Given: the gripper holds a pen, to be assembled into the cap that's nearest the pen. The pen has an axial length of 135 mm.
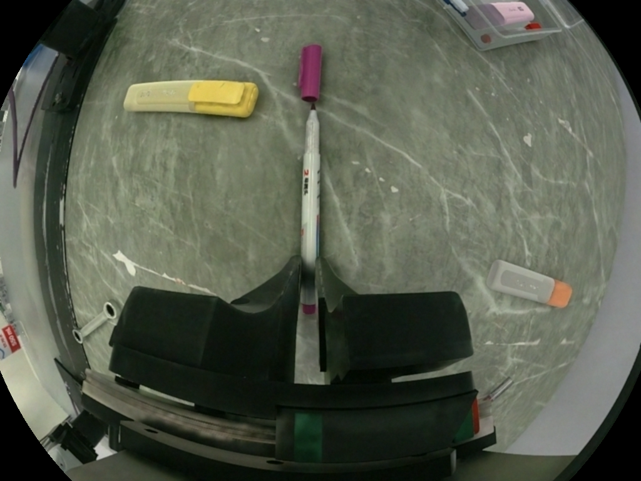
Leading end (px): [313, 103]
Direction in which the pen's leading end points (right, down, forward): [0.02, -0.99, -0.12]
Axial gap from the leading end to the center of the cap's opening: 1 mm
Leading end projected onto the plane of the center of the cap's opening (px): [313, 101]

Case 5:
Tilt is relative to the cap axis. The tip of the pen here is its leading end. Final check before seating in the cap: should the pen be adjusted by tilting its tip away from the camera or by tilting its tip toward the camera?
It should be adjusted by tilting its tip 3.8° toward the camera.

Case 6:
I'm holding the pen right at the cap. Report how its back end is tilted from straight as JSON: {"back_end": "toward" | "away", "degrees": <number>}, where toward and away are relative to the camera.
{"back_end": "toward", "degrees": 3.8}

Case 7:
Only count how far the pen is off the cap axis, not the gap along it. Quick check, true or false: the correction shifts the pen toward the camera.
True

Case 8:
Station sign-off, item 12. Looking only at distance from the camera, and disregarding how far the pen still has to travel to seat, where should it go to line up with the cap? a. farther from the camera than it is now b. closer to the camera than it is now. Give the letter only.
b

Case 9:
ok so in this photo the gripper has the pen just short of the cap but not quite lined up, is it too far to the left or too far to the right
too far to the right

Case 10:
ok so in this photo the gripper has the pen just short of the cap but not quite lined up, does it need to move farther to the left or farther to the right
farther to the left
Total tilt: 3.9°
